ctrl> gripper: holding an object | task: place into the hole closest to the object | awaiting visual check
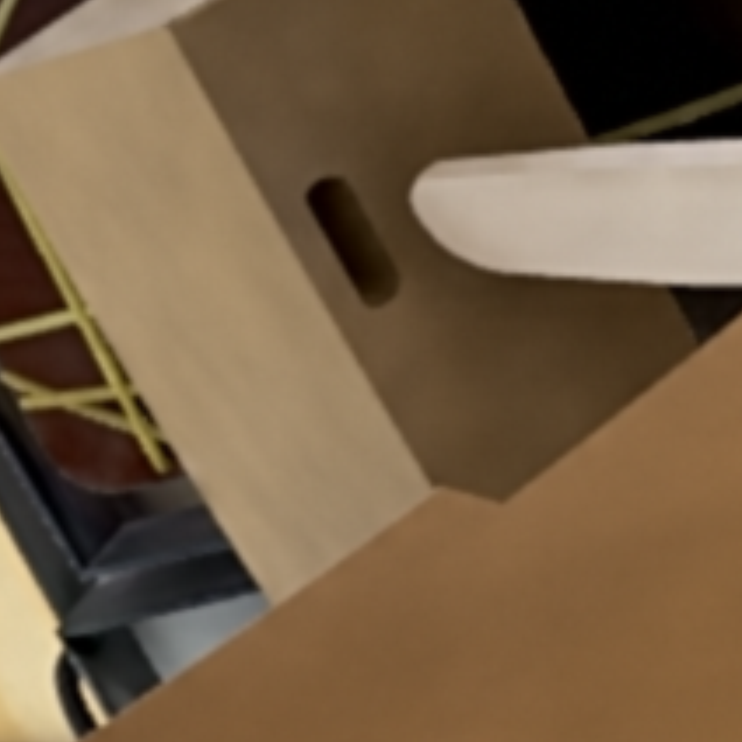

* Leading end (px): (434, 215)
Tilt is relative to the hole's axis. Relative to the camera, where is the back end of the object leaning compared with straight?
Toward the camera
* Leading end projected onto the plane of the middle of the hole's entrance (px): (394, 217)
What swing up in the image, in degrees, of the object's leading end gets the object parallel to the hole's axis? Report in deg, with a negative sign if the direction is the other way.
-1
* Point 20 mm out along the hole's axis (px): (507, 237)
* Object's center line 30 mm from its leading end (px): (688, 210)
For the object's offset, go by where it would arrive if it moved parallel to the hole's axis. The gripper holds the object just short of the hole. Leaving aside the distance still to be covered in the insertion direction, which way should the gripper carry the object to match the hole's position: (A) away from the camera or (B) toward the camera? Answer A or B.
B
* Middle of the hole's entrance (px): (354, 240)
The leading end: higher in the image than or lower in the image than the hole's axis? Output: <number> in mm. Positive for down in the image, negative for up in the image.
-1.6
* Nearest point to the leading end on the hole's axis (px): (393, 240)
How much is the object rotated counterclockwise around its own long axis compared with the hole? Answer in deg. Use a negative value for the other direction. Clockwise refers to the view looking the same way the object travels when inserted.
9
